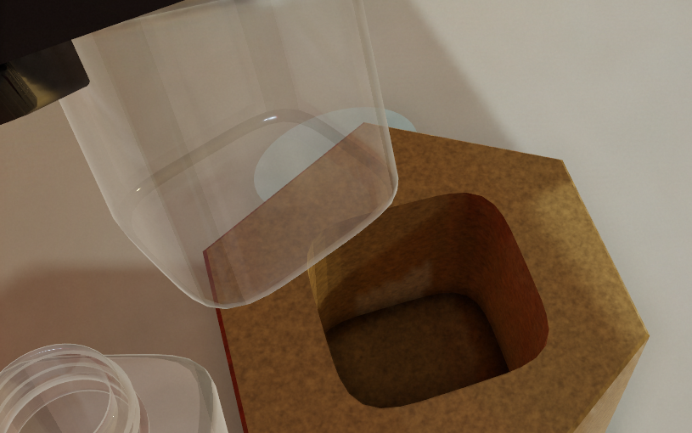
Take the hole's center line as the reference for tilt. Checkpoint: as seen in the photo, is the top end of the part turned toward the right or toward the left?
left
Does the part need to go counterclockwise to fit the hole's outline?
No
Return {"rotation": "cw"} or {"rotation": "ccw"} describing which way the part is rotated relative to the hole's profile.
{"rotation": "ccw"}
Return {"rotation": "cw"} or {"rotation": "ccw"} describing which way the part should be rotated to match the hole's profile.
{"rotation": "cw"}
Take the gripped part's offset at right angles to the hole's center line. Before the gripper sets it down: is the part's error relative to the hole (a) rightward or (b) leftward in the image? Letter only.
b
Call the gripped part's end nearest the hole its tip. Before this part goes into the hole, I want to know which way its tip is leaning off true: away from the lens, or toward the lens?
Toward the lens
